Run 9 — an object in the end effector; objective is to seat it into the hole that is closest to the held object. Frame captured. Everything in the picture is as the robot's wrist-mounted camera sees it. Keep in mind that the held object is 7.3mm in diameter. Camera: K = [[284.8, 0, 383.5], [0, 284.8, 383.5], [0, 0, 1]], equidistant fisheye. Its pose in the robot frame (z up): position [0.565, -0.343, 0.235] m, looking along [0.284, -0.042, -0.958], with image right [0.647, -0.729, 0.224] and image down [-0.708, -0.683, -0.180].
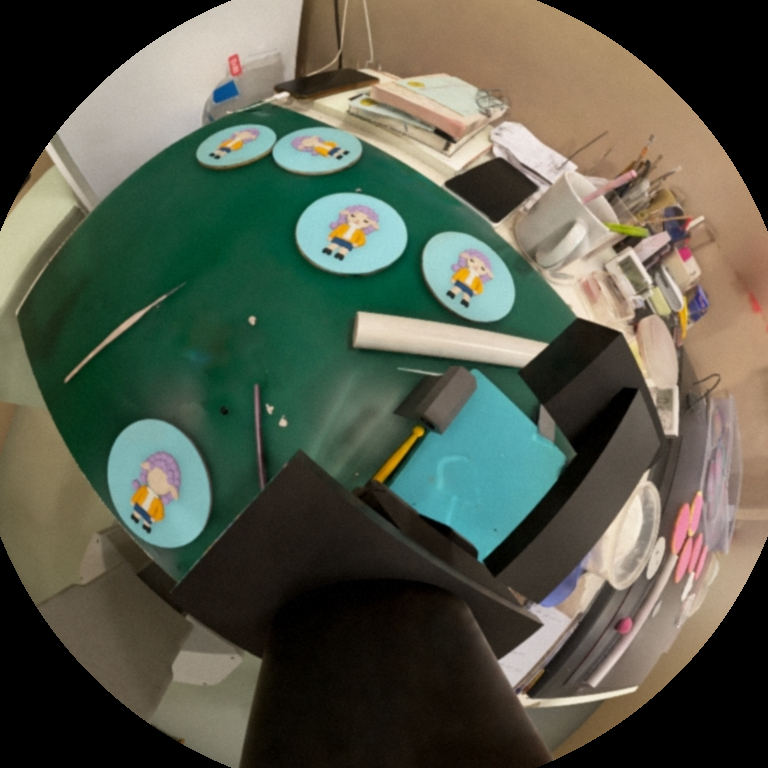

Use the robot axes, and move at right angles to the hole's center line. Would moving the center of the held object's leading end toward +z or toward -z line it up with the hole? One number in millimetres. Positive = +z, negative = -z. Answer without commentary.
4.7

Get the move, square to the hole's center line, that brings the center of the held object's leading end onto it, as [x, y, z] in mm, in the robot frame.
[0.0, -0.5, 4.7]

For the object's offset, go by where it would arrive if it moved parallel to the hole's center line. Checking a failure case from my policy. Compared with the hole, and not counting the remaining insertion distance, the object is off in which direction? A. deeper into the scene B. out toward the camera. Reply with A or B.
A

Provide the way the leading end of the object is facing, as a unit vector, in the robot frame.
[1.00, 0.01, 0.02]

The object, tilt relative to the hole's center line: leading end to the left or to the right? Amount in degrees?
0°

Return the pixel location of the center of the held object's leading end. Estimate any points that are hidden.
x=421, y=425

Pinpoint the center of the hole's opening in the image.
x=427, y=423

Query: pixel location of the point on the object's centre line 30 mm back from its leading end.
x=390, y=464

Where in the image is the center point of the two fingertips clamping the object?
x=358, y=498

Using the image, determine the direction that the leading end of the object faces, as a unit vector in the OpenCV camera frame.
[0.64, -0.72, 0.27]

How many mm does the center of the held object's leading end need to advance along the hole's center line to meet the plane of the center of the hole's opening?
2.3 mm

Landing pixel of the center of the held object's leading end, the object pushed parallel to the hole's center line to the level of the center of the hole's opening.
x=424, y=423
